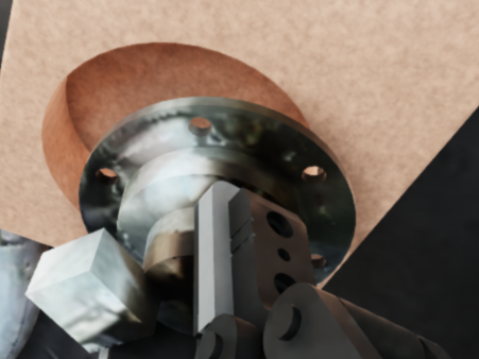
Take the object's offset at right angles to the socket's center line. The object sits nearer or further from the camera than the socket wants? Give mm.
Further, 3.1 mm.
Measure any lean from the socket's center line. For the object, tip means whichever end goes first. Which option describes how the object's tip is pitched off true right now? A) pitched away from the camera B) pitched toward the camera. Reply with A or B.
A
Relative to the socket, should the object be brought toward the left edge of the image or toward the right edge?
It should be brought toward the left edge.
